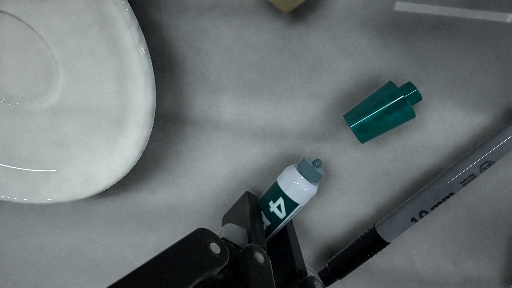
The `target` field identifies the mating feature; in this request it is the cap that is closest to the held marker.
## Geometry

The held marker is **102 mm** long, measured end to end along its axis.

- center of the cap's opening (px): (352, 129)
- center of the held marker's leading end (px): (320, 159)
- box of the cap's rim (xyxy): [343, 116, 361, 143]
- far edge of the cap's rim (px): (352, 129)
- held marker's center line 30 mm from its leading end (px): (277, 205)
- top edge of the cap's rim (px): (343, 116)
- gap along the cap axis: 18.4 mm
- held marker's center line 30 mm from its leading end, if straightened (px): (266, 192)
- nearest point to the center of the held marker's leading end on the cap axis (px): (315, 152)
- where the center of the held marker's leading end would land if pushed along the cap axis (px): (357, 137)
